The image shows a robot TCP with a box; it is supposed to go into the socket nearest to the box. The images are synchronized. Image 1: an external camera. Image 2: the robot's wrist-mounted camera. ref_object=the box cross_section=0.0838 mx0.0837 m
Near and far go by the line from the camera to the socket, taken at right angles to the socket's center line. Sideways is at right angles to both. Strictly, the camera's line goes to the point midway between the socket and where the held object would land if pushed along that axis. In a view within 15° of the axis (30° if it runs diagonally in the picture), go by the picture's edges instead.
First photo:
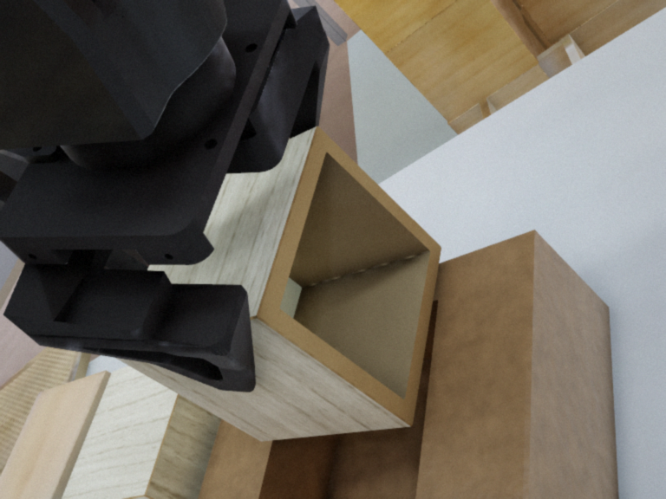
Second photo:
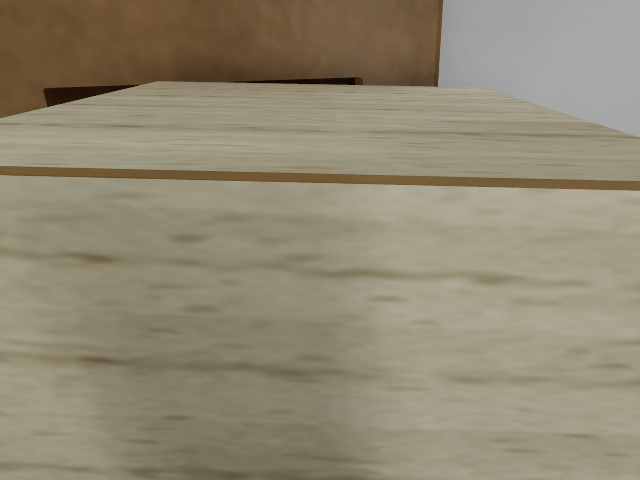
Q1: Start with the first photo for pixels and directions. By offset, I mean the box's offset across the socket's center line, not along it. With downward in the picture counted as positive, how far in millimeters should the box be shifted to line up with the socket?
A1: +24.6 mm
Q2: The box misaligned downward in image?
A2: No
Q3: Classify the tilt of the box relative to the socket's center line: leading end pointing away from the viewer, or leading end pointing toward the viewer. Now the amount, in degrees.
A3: 2° away
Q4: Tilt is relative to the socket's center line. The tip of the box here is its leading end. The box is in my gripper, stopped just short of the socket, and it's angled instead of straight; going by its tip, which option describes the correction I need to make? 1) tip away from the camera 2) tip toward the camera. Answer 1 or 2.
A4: 2
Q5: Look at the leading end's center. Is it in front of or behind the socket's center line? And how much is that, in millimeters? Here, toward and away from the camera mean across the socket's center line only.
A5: 16.9 mm behind
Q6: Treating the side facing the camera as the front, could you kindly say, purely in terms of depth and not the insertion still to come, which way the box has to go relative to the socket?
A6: Toward the front
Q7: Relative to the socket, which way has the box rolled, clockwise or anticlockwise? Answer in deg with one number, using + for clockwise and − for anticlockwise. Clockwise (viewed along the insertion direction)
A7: 3
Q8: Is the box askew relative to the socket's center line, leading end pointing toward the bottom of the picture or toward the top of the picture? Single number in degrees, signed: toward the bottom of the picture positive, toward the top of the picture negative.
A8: 1
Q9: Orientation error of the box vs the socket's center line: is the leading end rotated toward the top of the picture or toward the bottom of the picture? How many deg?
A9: 1° down
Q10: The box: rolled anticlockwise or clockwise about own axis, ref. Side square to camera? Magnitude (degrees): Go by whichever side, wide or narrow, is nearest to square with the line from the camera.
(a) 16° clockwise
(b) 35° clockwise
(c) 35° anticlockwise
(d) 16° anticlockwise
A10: c
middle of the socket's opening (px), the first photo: (345, 411)
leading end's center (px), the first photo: (350, 345)
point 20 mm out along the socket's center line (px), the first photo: (312, 390)
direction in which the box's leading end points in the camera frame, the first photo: [0.64, 0.54, 0.55]
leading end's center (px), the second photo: (317, 235)
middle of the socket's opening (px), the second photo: (219, 233)
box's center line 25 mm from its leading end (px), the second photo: (314, 276)
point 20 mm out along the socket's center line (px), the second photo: (201, 260)
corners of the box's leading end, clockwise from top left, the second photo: (156, 80), (485, 87), (443, 355), (189, 347)
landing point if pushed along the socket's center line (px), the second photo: (317, 230)
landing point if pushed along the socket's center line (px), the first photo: (356, 349)
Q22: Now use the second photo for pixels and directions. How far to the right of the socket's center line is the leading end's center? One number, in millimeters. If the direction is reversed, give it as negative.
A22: 27.4
